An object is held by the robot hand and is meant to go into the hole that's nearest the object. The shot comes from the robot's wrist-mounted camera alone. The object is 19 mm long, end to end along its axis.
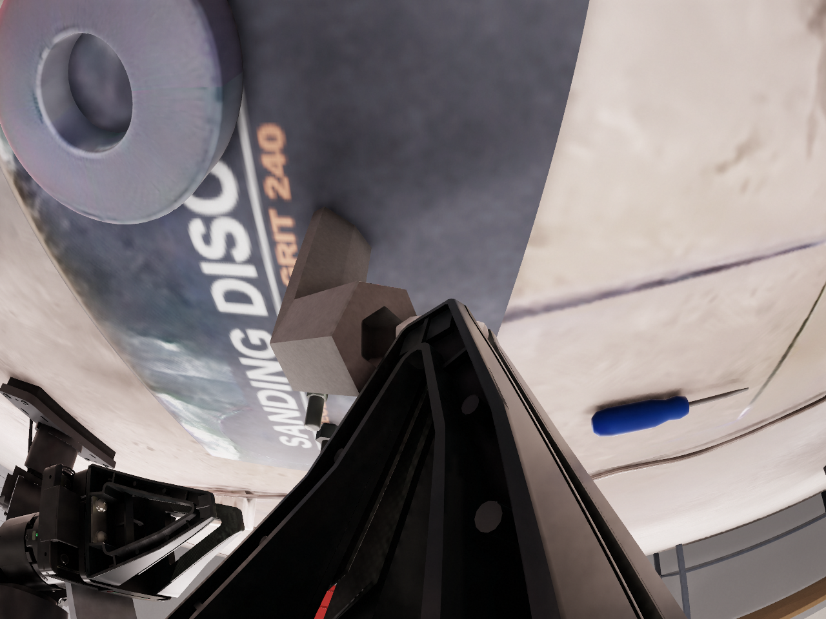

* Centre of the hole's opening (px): (384,339)
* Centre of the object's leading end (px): (408,339)
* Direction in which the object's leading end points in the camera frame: [-0.70, 0.10, 0.71]
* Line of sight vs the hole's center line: 41°
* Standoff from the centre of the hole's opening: 0.3 mm
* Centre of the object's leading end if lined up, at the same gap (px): (385,339)
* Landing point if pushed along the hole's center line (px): (407,339)

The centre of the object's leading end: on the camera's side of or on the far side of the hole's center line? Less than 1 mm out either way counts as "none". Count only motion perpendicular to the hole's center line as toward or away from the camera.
Far side

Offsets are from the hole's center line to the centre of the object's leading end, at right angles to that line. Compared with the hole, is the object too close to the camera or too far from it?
Too far
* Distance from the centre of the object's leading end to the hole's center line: 6.6 mm
